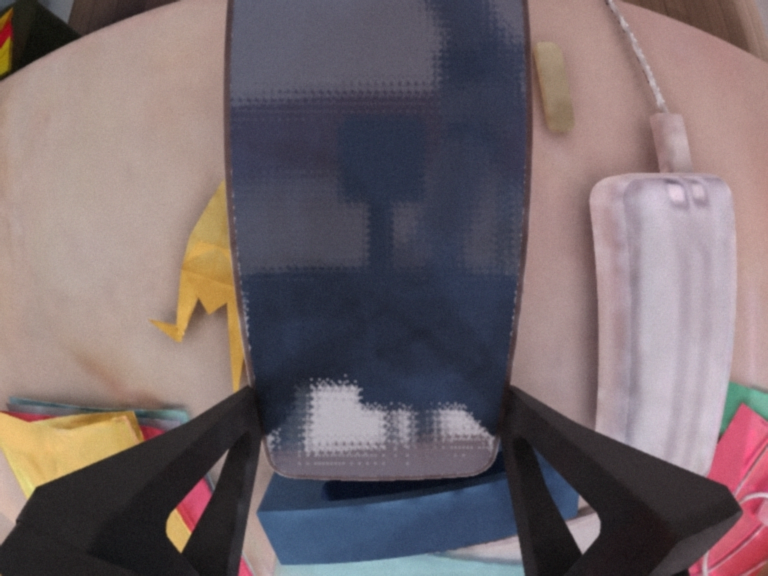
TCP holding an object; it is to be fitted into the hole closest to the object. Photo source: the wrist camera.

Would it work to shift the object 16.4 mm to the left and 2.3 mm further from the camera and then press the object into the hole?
No. That move goes the wrong way. Tilt the object's rear end 9° to the left and 10° further from the camera, pivoting on its leading end. Move the object 16.4 mm to the right and 2.3 mm further from the camera. Then push it straight in.
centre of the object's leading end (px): [381, 473]
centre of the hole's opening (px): [429, 476]
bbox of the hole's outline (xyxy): [319, 444, 540, 502]
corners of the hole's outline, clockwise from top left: [323, 480], [528, 444], [540, 462], [319, 502]
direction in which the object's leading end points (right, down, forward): [0.00, 0.95, 0.31]
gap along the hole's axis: 7.7 mm
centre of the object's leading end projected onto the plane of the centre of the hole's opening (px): [385, 489]
